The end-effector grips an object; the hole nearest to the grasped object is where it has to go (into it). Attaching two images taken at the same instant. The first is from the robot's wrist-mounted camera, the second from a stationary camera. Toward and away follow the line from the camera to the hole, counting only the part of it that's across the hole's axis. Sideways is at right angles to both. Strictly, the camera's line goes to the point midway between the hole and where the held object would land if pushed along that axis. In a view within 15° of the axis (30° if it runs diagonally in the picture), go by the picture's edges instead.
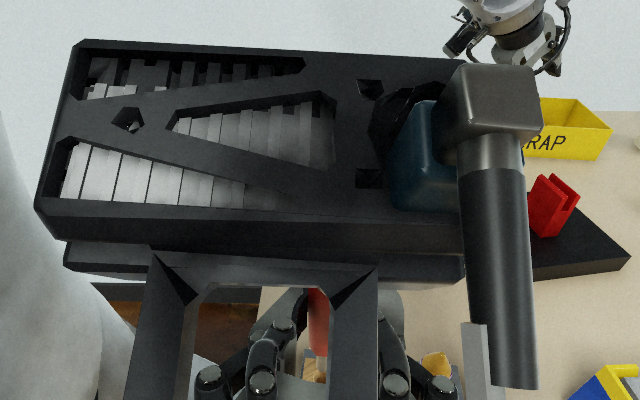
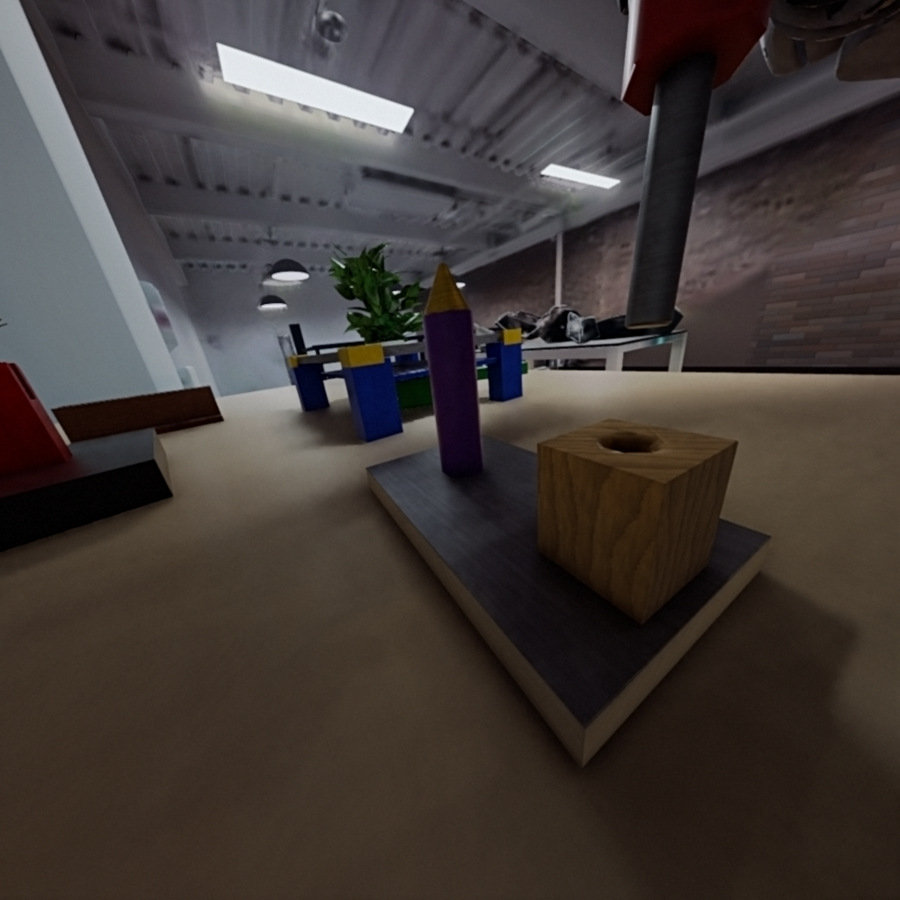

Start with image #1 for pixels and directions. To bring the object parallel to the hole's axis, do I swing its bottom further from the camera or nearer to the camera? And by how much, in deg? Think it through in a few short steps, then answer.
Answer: If it were straight, the object would be seen about 25° from end-on
It's seen about 20° from end-on
Its top leans 25 - 20 = 5° nearer to the camera, so its bottom points further from the camera
So: nearer, 5°
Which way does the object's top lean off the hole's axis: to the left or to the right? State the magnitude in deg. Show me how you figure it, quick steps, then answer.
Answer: Bottom at (322, 366)
50 mm back along its center line: (323, 336)
If it were straight, that would be at (323, 329)
The difference has a component of 0.6 px to the right
At about 1.58 px/mm, that's 0.6 / 1.58 = 0.4 mm
Its top leans asin(0.4 / 50) = 0° that way
So: 0°
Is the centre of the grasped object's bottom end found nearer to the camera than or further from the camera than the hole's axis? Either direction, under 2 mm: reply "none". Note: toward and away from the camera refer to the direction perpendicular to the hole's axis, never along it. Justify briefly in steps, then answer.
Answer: Image #1: bottom at (322, 366), hole at (321, 378)
Image #2: bottom at (647, 326), hole at (629, 441)
Let g be the gap along the axis, d the offset away from image #1's camera, and s the offset to the right in image #1
s ≈ 0.3 mm
In image #1 it looks 7.7 mm out along the axis: 0.4 g + 0.92 d = 7.7
In image #2 it looks 24.8 mm out along the axis: 0.94 g - 0.3 d + 0.14 s = 24.8
Solving: g = 25.5 mm, d = -2.7 mm
So: nearer
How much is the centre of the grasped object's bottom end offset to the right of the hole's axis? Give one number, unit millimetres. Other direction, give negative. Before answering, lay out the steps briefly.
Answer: Bottom at (322, 366), hole at (321, 378)
Gap along the axis ≈ 25.3 mm
Pushed straight in, it lands at (321, 381)
Its miss has a component of 0.4 px to the right
Scale that way ≈ 1.28 px/mm
Offset = 0.4 / 1.28 = 0.3 mm
So: 0.3
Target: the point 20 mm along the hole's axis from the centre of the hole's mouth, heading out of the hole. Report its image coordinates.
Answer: (321, 366)
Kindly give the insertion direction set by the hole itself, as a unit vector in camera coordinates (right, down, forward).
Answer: [-0.01, 0.78, 0.63]
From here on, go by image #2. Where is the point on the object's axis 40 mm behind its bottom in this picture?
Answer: (684, 76)
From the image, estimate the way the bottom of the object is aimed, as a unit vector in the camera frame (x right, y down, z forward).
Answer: [0.04, 0.95, 0.30]
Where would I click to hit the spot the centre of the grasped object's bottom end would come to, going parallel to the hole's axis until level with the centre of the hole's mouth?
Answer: (633, 438)
